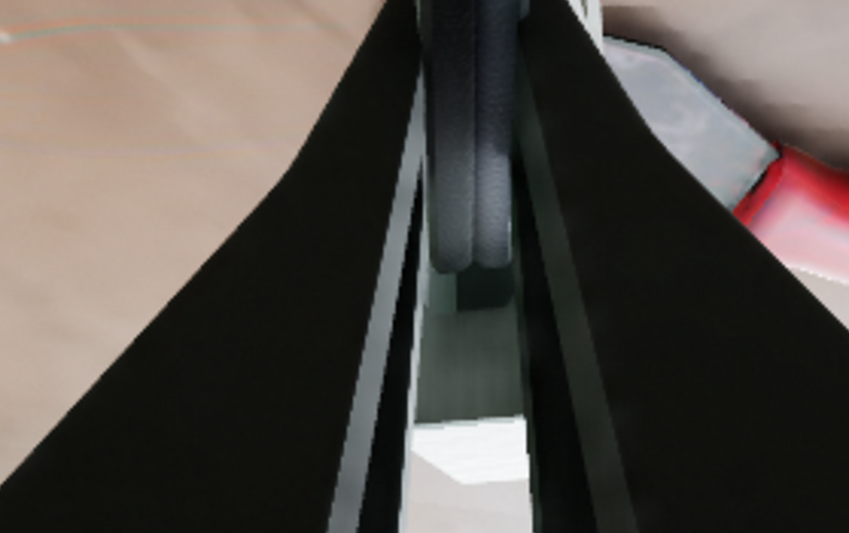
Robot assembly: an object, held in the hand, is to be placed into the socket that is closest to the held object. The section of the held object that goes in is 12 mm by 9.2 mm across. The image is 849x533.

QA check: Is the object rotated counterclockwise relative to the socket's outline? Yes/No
Yes
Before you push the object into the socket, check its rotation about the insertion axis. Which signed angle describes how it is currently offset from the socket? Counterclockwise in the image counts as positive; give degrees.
+5°
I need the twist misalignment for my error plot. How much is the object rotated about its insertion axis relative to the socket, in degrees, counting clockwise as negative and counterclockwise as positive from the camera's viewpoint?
5°
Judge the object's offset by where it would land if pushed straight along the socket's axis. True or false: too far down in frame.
False
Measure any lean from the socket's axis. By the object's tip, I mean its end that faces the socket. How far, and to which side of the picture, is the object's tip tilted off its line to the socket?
12° to the left
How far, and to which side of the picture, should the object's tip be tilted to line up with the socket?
12° to the right
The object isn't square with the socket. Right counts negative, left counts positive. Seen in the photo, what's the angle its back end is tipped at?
-12°
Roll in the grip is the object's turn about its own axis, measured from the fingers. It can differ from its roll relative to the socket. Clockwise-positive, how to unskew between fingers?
+6°
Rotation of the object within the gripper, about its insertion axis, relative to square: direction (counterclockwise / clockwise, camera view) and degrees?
counterclockwise, 6°
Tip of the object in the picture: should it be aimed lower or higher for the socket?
higher
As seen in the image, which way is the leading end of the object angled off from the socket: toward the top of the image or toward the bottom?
bottom
